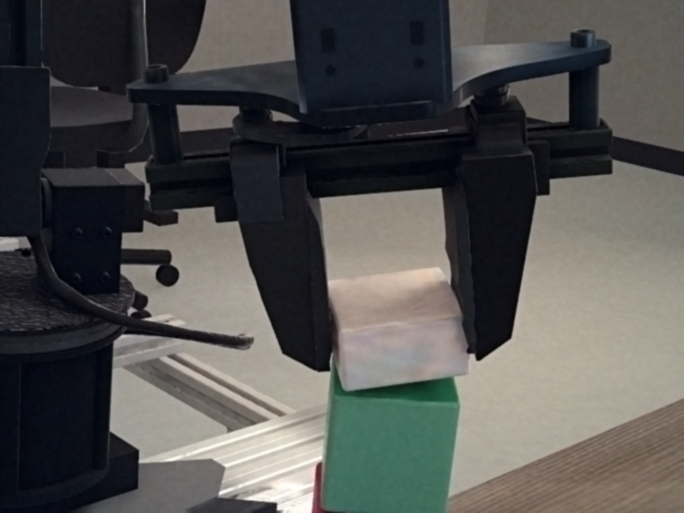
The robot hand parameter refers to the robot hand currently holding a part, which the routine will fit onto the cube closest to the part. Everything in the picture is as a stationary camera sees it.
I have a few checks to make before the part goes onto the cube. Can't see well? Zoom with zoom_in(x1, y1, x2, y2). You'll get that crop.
zoom_in(230, 230, 510, 510)
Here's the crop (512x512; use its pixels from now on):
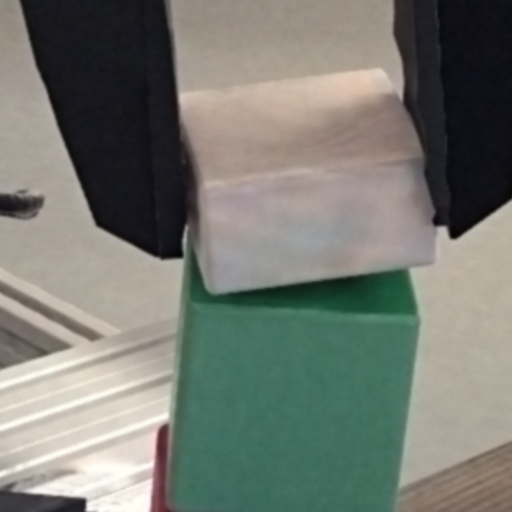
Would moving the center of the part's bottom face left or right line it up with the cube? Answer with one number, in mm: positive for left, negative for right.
0
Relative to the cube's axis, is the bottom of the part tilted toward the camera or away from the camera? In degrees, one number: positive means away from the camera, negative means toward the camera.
+7
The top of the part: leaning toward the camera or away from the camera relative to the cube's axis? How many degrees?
toward, 7 deg
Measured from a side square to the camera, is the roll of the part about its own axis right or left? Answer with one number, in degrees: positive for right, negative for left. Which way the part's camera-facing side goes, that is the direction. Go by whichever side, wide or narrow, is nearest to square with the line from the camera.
+9
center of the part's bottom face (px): x=302, y=228
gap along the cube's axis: 5 mm
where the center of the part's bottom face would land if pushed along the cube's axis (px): x=298, y=263
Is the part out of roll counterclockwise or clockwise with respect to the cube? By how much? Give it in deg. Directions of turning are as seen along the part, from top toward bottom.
counterclockwise, 8 deg
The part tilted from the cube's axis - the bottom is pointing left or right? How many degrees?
right, 8 deg
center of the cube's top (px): x=299, y=264
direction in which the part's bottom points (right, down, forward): [0.08, 0.92, 0.38]
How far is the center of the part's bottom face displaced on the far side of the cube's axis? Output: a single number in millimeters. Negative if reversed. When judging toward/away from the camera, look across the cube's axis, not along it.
0
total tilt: 11 deg
